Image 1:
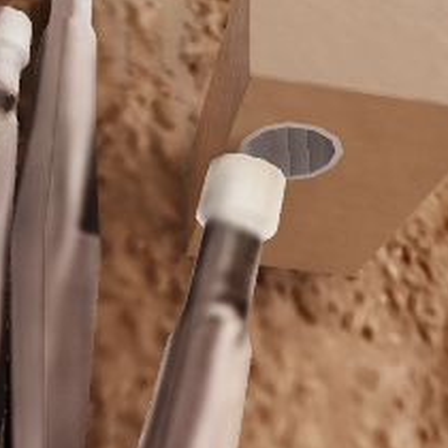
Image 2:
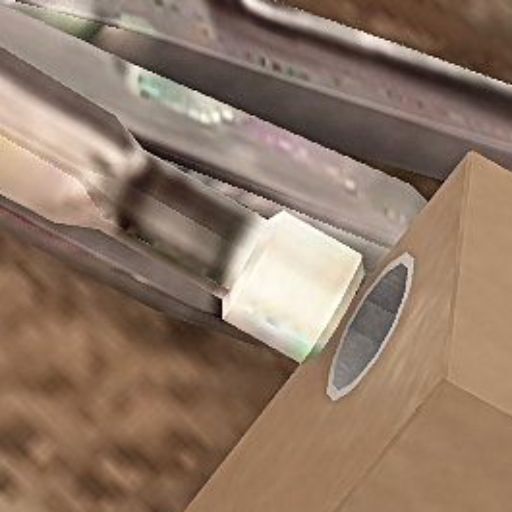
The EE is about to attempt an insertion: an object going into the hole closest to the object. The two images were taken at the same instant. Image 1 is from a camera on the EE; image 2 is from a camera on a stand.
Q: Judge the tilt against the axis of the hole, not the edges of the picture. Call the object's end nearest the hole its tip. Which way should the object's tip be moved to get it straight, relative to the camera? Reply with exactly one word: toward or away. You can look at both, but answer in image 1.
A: away
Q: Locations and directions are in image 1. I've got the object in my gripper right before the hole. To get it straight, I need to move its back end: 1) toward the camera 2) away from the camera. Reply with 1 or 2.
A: 1
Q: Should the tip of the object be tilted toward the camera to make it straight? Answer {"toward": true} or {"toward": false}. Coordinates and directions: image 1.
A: {"toward": false}
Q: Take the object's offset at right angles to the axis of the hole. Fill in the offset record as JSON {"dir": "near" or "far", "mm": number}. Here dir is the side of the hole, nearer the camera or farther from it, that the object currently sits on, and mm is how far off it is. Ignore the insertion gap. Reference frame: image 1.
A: {"dir": "far", "mm": 4.2}
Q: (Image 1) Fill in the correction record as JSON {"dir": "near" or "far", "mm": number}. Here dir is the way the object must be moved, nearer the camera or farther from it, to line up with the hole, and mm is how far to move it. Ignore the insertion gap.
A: {"dir": "near", "mm": 4.2}
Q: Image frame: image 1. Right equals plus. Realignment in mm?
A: 10.9 mm
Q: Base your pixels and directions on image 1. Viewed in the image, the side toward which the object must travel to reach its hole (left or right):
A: Right
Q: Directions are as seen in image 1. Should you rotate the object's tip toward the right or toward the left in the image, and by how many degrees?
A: Toward the left, 11°
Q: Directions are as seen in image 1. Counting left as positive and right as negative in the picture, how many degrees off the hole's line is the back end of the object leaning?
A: 11°
